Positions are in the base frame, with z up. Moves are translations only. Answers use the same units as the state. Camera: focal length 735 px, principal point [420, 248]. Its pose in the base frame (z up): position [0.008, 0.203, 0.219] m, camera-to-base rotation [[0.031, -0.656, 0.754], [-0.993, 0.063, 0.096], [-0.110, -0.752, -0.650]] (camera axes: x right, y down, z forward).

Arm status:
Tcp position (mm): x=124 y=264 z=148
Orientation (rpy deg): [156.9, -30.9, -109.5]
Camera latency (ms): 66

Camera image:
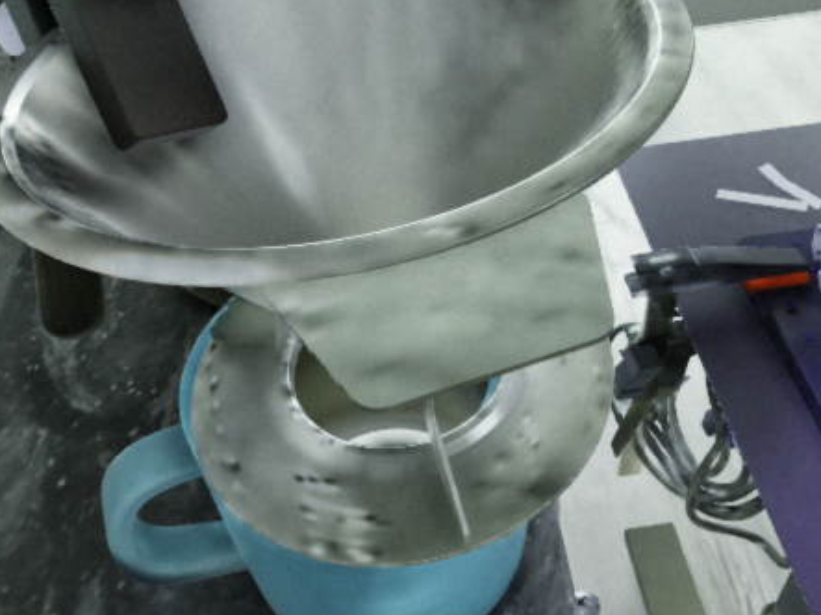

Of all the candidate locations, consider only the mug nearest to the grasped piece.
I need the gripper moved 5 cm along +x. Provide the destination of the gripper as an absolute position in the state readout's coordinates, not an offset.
x=174 y=264 z=148
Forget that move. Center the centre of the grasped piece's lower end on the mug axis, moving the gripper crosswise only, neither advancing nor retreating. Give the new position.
x=129 y=278 z=148
